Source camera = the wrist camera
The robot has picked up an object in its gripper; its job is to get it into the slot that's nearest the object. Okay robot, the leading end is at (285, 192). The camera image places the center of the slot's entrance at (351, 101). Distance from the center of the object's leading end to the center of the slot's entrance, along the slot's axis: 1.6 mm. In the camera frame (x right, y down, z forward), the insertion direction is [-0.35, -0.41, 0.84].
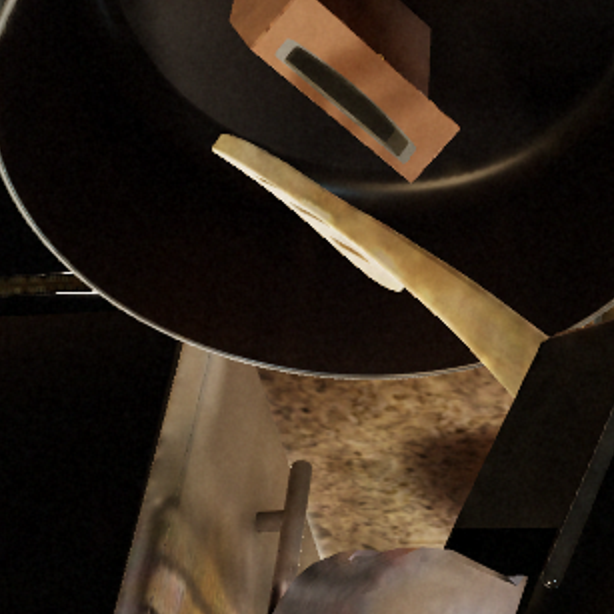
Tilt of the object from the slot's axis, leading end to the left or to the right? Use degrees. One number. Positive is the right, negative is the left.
3
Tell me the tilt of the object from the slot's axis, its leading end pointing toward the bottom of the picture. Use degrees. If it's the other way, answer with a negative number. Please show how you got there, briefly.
Leading end at (285, 192)
50 mm back along its center line: (314, 214)
If it were straight, that would be at (328, 262)
The difference has a component of 46.5 px toward the top of the picture
At about 3.54 px/mm, that's 46.5 / 3.54 = 13.1 mm
Its back end leans asin(13.1 / 50) = 15° that way, so its leading end points toward the bottom of the picture
So: 15
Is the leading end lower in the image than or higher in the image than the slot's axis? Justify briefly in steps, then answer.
Leading end at (285, 192), slot at (351, 101)
Gap along the axis ≈ 1.6 mm
Pushed straight in, it lands at (284, 190)
Its miss has a component of 80.3 px toward the bottom of the picture
Scale that way ≈ 3.21 px/mm
Offset = 80.3 / 3.21 = 25.0 mm
So: lower
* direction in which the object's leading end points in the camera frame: [-0.29, -0.16, 0.94]
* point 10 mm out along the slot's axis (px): (360, 111)
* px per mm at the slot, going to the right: 3.3
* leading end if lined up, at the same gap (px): (352, 102)
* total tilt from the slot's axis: 16 degrees
